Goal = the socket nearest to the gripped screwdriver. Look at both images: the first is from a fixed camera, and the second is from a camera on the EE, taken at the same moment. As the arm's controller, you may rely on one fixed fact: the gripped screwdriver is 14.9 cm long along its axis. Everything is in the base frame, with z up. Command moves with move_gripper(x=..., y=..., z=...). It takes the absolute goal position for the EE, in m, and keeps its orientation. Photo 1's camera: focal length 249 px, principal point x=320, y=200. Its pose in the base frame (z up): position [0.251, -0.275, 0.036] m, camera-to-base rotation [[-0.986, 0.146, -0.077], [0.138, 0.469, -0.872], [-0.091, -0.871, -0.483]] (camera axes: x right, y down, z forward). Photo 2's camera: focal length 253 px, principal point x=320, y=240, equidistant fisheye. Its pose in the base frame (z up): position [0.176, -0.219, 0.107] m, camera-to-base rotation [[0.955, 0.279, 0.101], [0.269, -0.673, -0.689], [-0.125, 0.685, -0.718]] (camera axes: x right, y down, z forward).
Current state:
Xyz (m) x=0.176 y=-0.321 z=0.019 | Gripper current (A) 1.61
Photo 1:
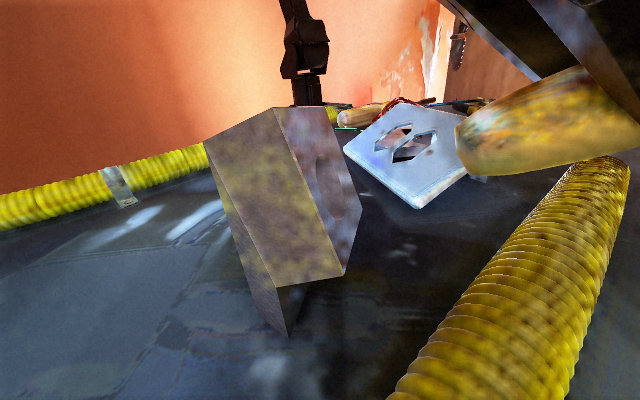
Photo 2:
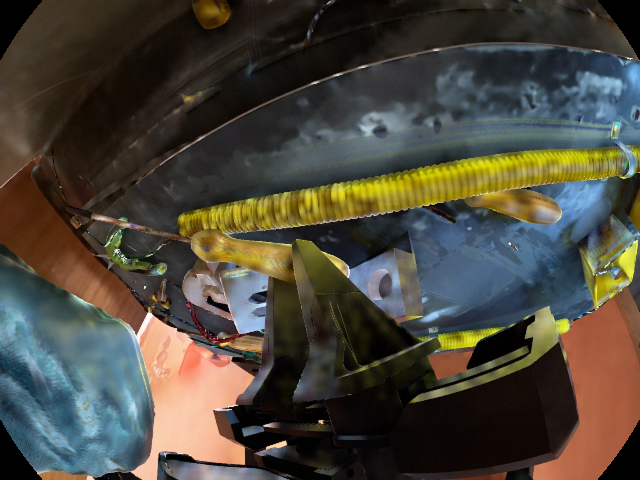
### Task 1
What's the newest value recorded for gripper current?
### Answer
1.61 A
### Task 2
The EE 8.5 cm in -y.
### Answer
move_gripper(x=0.176, y=-0.406, z=0.019)
